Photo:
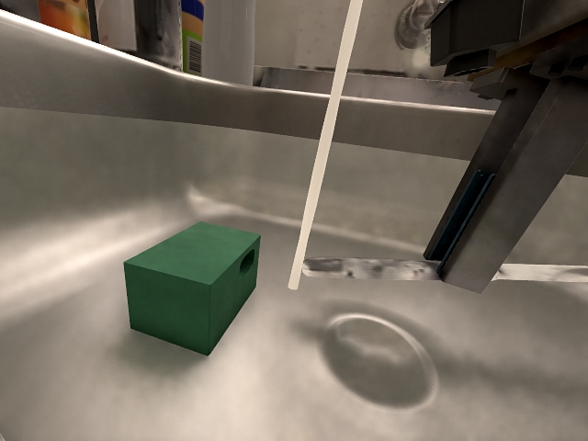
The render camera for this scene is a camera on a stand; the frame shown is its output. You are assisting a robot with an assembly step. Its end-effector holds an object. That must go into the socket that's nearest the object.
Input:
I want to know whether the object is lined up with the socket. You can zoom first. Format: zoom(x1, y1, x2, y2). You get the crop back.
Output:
zoom(160, 140, 420, 400)
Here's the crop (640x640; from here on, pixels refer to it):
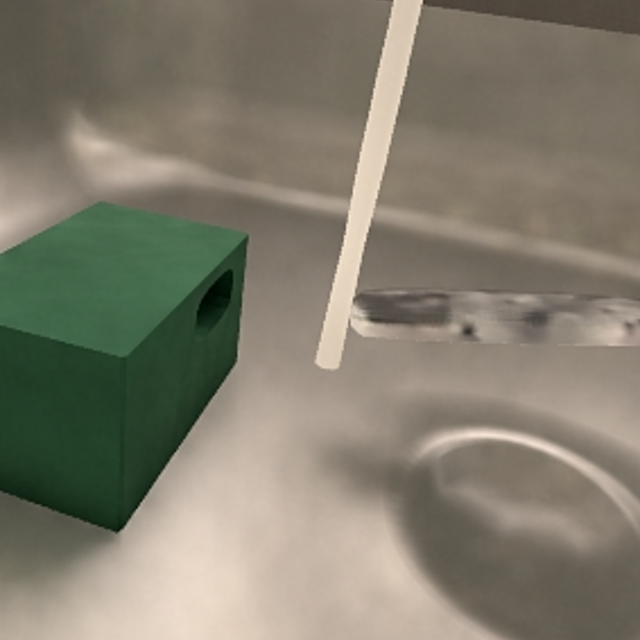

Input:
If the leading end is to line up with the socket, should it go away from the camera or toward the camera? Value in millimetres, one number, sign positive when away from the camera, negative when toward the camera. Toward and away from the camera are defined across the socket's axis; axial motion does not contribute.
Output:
-9.7

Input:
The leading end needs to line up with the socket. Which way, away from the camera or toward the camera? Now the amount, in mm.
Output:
Toward, 9.7 mm

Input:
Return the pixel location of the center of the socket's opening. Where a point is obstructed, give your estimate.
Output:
[215, 304]

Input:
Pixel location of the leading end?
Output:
[352, 311]

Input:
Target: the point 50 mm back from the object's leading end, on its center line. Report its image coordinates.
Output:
[576, 318]

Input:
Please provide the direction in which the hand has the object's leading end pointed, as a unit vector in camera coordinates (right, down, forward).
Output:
[-0.99, -0.01, 0.14]

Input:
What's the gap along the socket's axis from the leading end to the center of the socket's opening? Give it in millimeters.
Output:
29.5 mm

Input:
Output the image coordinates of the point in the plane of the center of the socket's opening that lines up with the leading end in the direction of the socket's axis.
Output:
[233, 283]

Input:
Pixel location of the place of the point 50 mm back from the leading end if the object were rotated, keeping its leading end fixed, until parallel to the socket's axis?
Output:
[573, 362]

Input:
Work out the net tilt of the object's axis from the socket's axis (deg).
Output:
10.9 degrees
